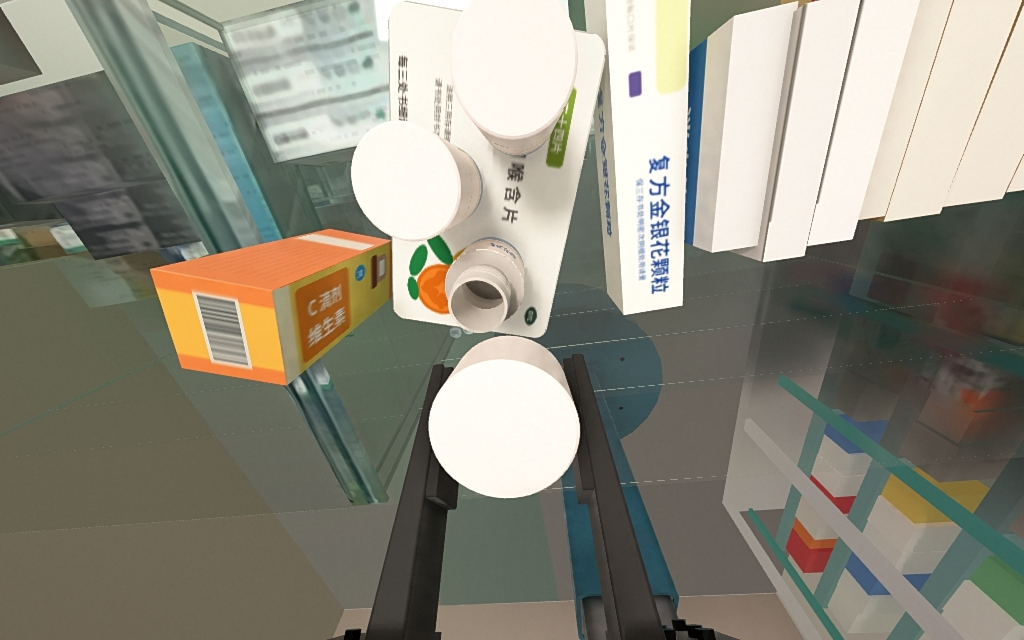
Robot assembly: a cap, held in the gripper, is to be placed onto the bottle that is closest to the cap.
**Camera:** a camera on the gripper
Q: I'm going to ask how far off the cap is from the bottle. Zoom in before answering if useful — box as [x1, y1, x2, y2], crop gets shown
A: [320, 190, 640, 510]
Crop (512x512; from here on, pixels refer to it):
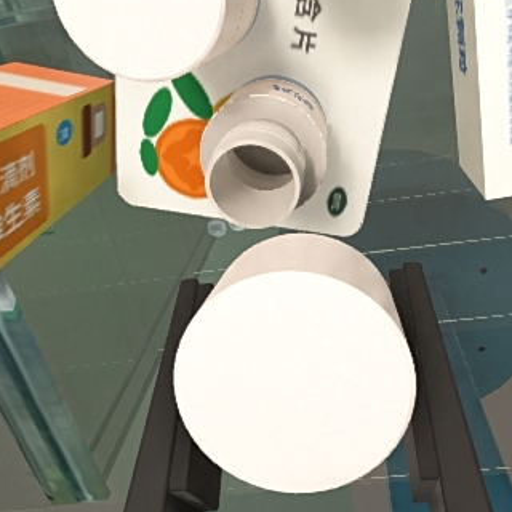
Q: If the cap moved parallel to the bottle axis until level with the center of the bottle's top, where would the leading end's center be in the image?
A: (308, 244)
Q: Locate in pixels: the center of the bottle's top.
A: (252, 186)
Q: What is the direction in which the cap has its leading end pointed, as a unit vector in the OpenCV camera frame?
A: [0.05, -0.19, 0.98]
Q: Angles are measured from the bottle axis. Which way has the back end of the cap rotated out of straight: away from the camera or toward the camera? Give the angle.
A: Toward the camera, 13°
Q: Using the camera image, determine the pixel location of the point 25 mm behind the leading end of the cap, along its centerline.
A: (293, 385)
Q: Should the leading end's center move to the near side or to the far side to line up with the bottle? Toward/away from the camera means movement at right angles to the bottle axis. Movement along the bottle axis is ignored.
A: Near side
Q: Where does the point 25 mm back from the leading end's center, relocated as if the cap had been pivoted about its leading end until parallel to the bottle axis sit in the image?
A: (296, 414)
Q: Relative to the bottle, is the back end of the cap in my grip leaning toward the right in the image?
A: No
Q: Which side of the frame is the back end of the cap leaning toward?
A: Left
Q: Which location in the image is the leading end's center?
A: (302, 322)
